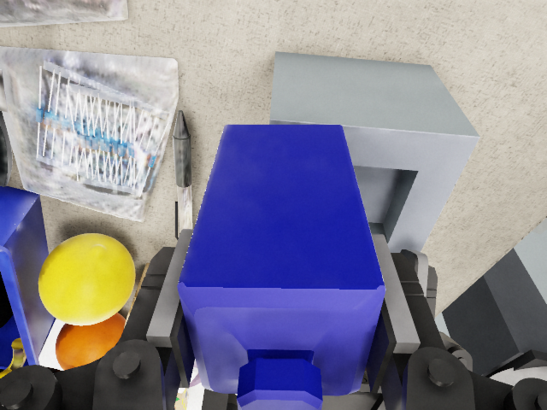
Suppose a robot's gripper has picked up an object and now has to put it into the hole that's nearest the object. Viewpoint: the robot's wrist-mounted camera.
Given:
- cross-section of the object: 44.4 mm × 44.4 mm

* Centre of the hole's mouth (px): (352, 206)
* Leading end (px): (282, 173)
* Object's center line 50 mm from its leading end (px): (281, 263)
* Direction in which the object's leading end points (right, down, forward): [0.03, -0.61, 0.79]
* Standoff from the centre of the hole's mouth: 16.1 mm
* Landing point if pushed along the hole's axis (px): (283, 151)
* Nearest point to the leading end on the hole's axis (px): (357, 229)
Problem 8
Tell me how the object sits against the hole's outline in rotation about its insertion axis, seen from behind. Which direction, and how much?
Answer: Counterclockwise, 5 degrees
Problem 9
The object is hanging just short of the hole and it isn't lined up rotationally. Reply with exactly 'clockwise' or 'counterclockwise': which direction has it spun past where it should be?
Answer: counterclockwise
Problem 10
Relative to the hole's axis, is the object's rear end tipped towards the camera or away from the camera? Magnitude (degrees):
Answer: Towards, 4 degrees
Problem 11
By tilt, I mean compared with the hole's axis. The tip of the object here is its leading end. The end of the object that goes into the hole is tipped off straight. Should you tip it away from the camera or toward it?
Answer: toward
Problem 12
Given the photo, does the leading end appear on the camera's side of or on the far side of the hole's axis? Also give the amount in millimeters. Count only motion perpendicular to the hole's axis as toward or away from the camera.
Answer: Camera's side, 36.8 mm
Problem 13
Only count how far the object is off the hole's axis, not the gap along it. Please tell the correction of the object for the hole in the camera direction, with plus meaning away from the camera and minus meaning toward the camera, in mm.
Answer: +36.8 mm
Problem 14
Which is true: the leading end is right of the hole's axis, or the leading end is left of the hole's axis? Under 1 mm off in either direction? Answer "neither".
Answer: Left
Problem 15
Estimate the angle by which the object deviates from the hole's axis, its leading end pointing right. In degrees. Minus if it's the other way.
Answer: -1
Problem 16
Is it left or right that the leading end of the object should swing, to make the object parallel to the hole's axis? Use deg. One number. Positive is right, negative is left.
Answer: 1
